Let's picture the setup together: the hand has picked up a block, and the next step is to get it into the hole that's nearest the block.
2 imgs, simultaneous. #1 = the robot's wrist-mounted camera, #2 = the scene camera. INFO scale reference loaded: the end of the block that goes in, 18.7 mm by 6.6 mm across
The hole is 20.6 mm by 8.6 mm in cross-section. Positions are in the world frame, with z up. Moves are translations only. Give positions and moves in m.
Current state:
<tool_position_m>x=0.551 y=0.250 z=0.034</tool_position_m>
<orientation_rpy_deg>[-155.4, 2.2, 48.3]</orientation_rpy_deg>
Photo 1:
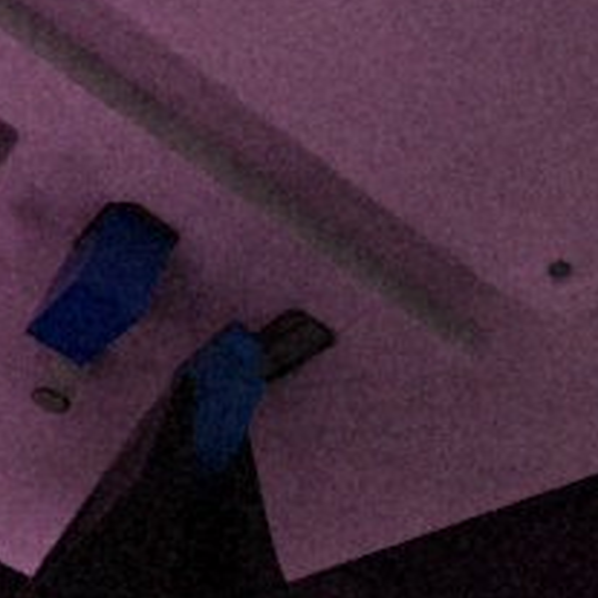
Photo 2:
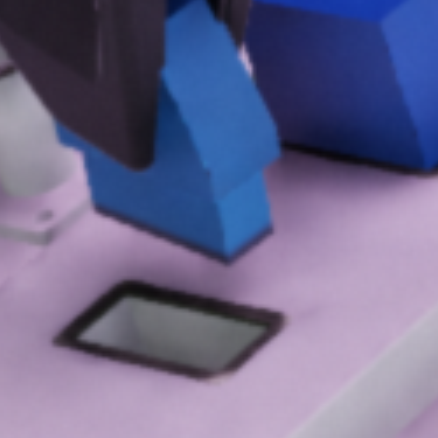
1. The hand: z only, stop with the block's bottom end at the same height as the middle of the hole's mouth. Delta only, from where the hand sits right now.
x=0.000 y=0.000 z=-0.005

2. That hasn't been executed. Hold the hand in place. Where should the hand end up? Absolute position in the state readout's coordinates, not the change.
x=0.551 y=0.250 z=0.034

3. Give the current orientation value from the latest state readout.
[-155.4, 2.2, 48.3]
